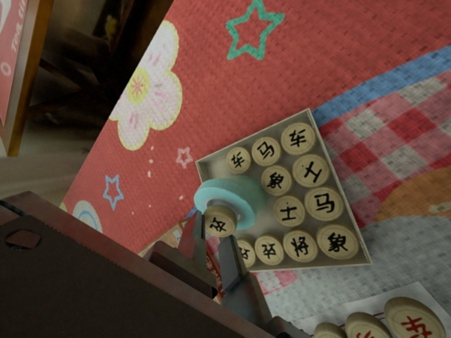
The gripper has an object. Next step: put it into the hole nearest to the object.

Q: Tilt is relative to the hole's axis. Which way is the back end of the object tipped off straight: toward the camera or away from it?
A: The back end is tipped toward the camera.
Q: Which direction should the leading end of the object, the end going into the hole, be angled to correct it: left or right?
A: right
